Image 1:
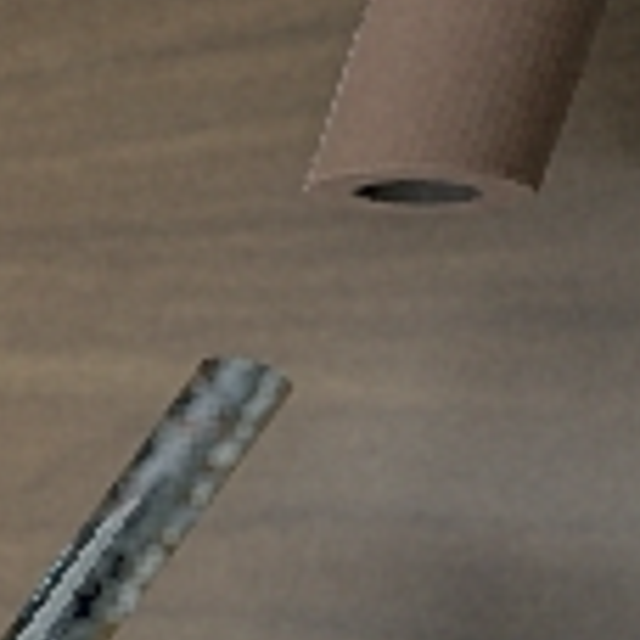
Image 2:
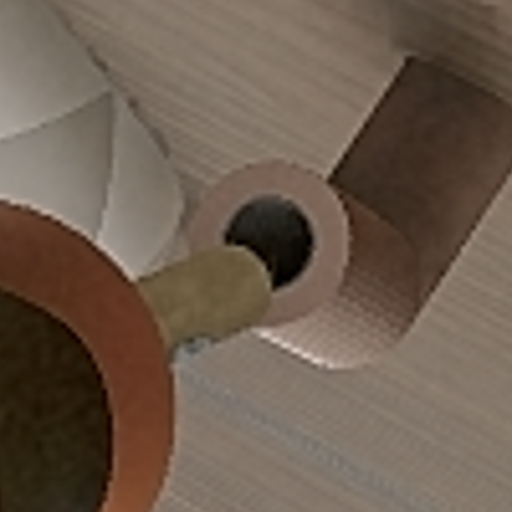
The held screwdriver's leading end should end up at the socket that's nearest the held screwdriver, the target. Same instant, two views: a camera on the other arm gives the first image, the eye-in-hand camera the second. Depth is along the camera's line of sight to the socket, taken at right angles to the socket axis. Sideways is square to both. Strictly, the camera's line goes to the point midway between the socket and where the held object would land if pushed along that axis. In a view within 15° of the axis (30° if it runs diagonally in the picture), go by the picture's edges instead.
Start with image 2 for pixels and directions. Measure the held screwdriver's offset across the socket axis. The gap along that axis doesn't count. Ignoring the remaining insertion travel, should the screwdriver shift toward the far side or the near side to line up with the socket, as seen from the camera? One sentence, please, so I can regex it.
It should shift toward the far side.

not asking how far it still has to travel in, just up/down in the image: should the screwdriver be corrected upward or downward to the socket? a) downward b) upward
b

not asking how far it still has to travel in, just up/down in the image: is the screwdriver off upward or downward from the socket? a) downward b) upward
a

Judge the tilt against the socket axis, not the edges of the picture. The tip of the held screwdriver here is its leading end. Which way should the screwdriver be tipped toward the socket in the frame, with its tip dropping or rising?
dropping

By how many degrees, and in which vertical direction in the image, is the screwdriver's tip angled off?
19.1° up

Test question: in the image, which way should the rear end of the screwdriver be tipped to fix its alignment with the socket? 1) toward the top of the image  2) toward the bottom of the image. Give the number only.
1
